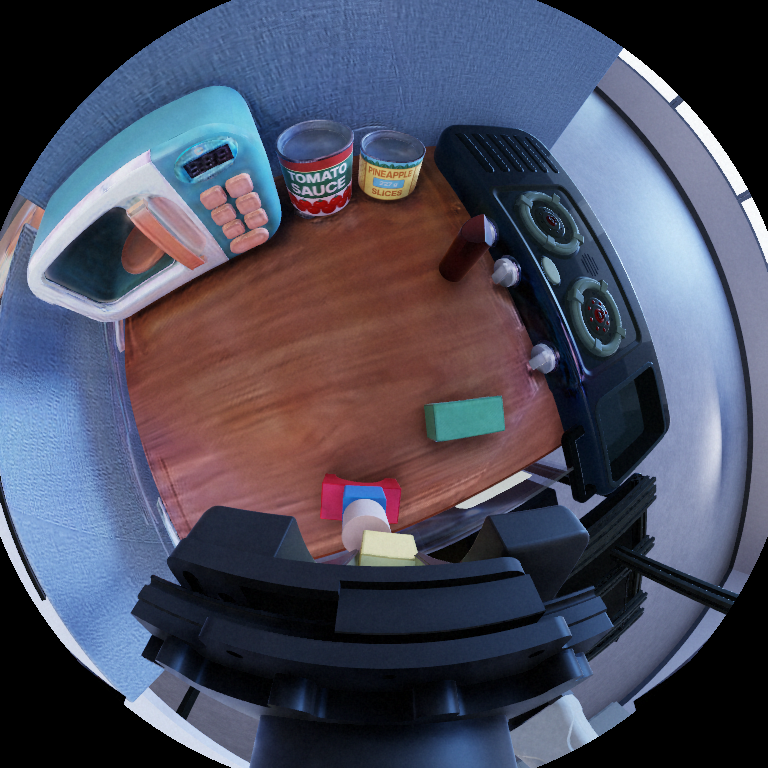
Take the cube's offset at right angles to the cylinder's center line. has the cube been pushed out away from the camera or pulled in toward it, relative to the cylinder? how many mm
pushed out away from the camera, 11.9 mm
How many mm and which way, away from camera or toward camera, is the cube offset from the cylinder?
11.9 mm away from the camera.
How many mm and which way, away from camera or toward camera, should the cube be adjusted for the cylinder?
11.9 mm toward the camera.
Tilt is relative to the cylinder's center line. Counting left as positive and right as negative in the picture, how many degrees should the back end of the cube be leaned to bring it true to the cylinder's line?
-6°
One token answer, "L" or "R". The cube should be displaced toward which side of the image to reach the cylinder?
L
